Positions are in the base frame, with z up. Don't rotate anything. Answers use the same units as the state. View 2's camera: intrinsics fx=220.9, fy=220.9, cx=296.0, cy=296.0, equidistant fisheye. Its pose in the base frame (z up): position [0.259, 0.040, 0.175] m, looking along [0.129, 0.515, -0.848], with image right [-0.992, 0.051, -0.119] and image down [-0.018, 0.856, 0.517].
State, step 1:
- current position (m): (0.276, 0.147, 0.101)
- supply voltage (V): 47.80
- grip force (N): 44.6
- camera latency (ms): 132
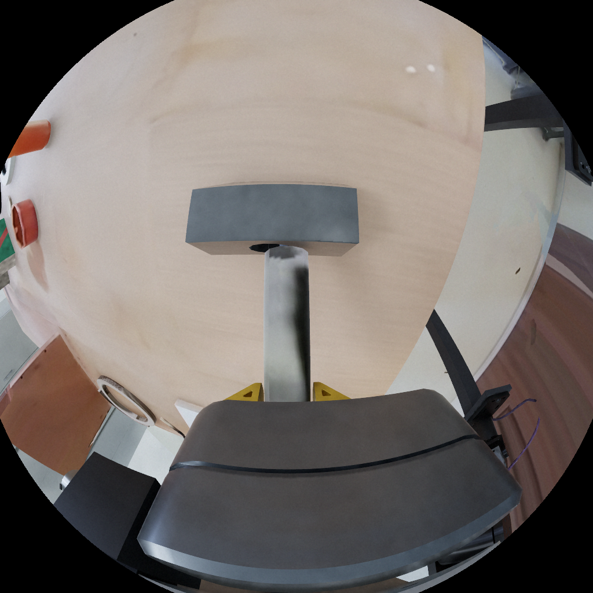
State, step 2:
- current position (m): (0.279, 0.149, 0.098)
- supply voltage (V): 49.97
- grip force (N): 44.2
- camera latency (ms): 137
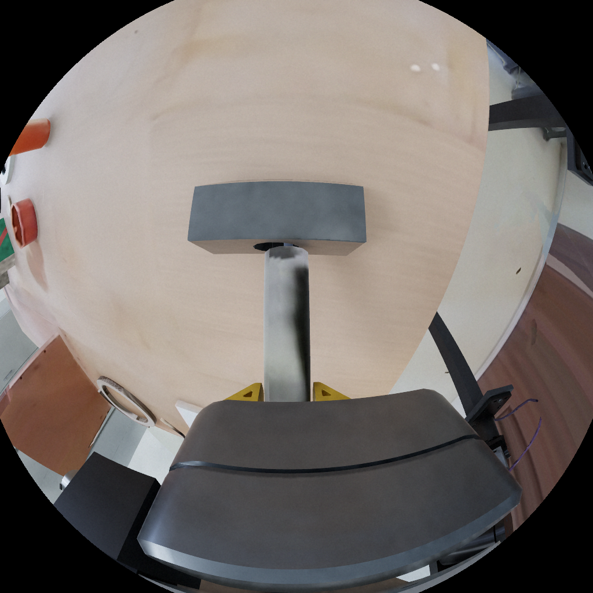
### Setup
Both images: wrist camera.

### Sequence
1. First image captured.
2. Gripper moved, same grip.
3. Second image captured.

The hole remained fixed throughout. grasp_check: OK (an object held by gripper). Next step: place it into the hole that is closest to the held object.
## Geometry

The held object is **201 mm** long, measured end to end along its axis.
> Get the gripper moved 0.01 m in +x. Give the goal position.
(0.289, 0.149, 0.098)
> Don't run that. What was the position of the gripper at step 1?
(0.276, 0.147, 0.101)
